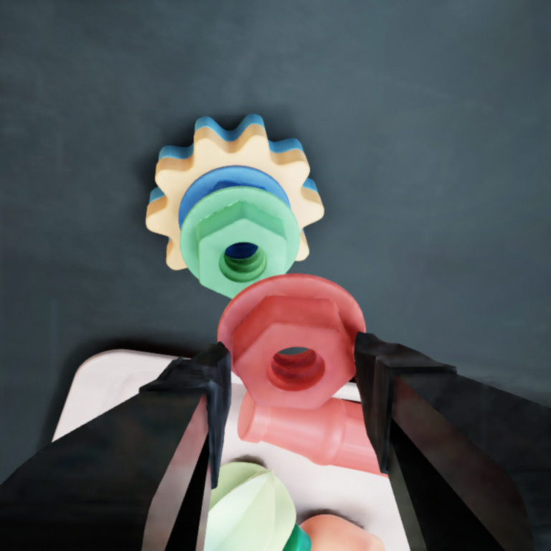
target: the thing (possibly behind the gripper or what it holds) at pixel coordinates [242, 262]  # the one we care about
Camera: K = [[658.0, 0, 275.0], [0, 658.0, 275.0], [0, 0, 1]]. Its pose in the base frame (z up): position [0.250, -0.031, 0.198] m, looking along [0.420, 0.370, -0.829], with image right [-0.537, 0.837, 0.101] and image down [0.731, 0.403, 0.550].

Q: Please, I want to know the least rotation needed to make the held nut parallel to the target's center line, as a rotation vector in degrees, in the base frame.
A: [-2, -2, 0]
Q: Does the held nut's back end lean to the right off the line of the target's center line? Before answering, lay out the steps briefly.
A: Leading end at (291, 333)
10 mm back along its center line: (294, 361)
If it were straight, that would be at (296, 361)
The difference has a component of 2.2 px to the left
At about 4.52 px/mm, that's 2.2 / 4.52 = 0.5 mm
Its back end leans asin(0.5 / 10) = 3° that way, so its leading end points to the right
Answer: no
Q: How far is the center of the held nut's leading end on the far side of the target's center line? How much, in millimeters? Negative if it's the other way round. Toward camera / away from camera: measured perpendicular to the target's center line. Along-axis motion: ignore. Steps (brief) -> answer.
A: Leading end at (291, 333), target at (242, 262)
Gap along the axis ≈ 30.9 mm
Pushed straight on, it lands at (277, 262)
Its miss has a component of 4.9 px further from the camera
Scale that way ≈ 3.1 px/mm
Offset = 4.9 / 3.1 = 1.6 mm
Answer: 1.6
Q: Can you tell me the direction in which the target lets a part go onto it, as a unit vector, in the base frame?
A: [0.00, 0.00, -1.00]
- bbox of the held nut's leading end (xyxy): [217, 272, 364, 386]
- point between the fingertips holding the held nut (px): (289, 348)
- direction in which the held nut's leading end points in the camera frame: [-0.05, -0.56, 0.83]
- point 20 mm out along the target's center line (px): (247, 306)
